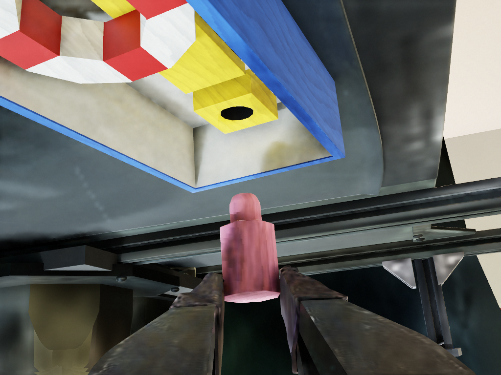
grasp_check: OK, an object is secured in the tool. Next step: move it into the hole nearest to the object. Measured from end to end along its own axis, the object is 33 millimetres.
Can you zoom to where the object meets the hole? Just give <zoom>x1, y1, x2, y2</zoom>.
<zoom>140, 60, 380, 300</zoom>
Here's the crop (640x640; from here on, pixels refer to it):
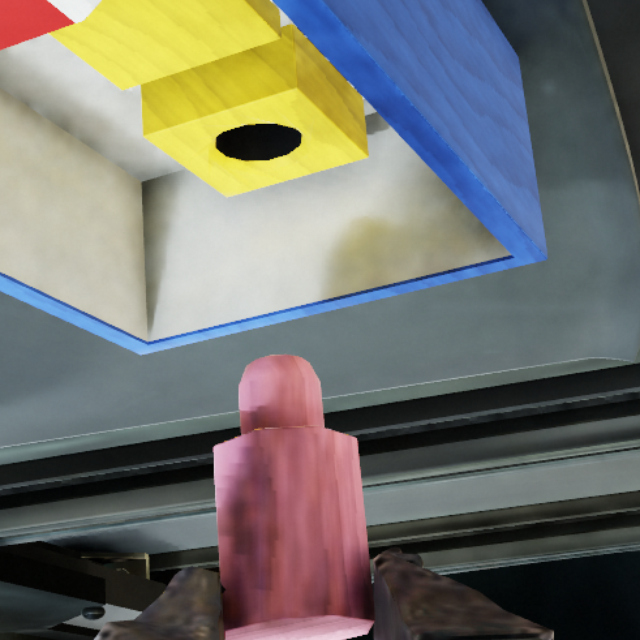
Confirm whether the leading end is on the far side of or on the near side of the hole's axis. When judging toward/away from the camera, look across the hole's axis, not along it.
Far side
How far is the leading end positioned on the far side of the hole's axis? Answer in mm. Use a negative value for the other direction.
+2
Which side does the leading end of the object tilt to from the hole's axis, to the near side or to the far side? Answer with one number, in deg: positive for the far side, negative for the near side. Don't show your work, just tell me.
+5
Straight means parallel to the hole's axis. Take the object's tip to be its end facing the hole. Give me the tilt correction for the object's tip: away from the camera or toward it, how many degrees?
Toward the camera, 5°
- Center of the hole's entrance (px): (259, 148)
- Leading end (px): (277, 365)
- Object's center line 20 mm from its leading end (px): (289, 522)
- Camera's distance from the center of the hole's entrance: 17.0 cm
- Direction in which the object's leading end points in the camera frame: [-0.08, -0.92, 0.39]
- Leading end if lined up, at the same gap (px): (274, 361)
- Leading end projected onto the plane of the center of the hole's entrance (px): (261, 153)
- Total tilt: 5°
